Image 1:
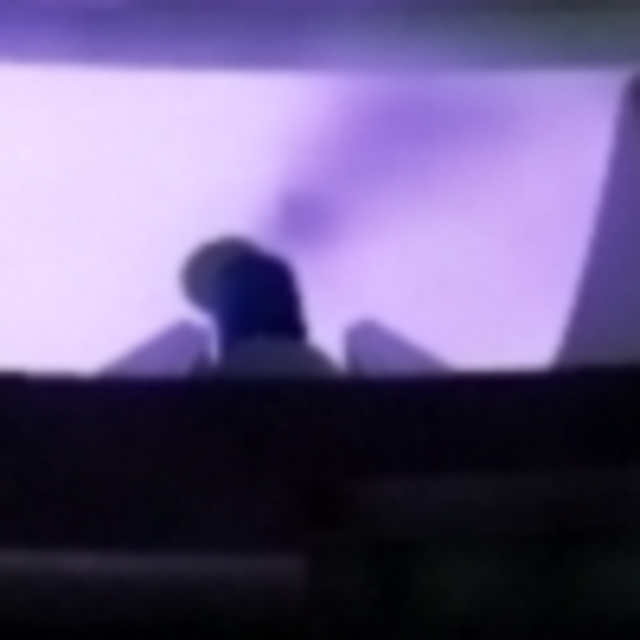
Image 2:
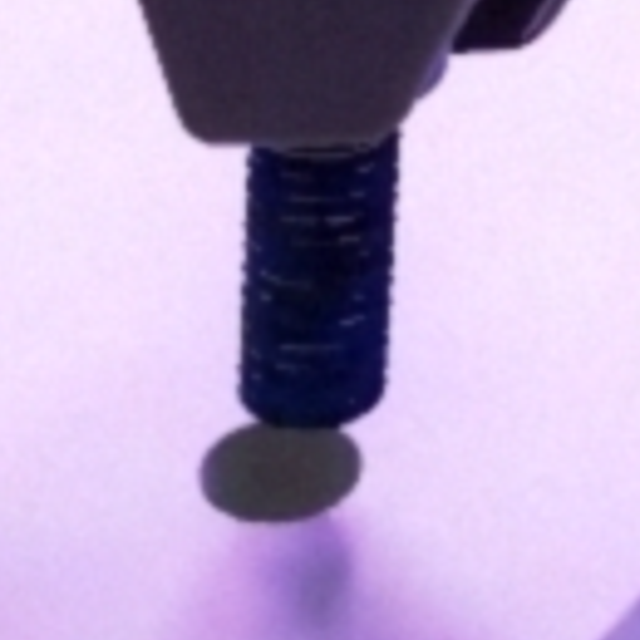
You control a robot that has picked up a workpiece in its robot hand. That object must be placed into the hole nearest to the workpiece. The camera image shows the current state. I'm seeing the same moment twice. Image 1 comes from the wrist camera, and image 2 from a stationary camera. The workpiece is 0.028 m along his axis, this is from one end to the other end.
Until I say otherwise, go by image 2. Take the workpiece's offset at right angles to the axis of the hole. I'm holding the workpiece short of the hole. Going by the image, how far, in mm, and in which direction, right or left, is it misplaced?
1.9 mm, right
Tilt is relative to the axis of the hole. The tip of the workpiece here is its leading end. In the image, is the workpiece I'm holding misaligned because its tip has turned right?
No
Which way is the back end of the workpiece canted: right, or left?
It's canted right.
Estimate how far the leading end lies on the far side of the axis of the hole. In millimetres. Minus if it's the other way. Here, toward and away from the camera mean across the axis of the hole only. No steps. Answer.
-2.9
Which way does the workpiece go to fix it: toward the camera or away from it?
Away from the camera, 2.9 mm.
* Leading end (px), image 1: (253, 285)
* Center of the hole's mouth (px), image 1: (228, 277)
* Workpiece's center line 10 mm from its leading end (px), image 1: (262, 338)
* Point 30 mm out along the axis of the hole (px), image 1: (283, 455)
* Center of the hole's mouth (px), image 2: (280, 467)
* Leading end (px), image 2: (312, 392)
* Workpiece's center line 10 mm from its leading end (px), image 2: (319, 231)
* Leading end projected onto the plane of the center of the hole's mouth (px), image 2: (317, 498)
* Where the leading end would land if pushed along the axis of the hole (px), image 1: (241, 248)
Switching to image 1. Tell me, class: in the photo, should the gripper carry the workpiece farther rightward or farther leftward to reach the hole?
It should carry it farther leftward.
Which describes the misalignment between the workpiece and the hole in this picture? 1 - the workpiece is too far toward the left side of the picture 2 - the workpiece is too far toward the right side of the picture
2
